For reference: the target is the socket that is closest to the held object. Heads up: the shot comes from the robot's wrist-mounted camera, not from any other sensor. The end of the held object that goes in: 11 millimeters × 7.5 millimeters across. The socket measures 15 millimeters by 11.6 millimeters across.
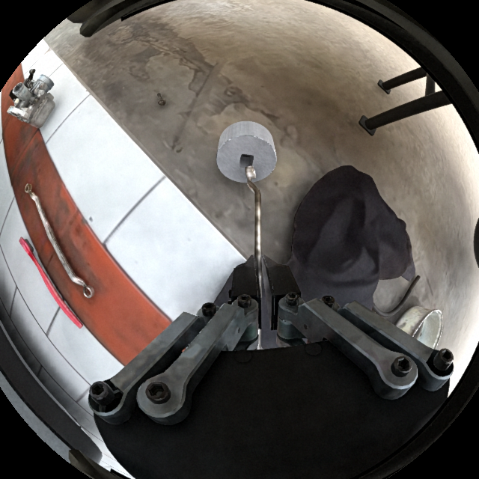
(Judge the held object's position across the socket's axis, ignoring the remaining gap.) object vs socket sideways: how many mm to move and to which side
2.9 mm, left
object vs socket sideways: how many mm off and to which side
2.9 mm, right
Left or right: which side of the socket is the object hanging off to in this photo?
right
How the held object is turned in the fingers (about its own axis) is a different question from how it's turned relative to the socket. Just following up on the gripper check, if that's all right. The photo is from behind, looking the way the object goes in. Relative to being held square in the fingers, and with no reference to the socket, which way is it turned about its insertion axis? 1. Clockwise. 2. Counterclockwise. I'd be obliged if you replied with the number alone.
2
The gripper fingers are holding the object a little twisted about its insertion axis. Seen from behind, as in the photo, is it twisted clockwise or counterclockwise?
Counterclockwise
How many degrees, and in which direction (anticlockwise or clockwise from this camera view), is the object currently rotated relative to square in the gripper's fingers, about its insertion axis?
13°, anticlockwise
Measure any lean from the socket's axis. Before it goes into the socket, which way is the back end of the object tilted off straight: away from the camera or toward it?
The back end is tilted 16° away from the camera.
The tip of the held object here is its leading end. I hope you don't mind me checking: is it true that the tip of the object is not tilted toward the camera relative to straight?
No
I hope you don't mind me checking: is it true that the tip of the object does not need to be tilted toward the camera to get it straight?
Yes
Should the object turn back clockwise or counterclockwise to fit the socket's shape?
clockwise
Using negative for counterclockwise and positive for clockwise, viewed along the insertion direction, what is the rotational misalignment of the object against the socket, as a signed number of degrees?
-23°
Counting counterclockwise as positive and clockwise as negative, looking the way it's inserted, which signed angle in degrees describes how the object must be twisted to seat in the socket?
-23°
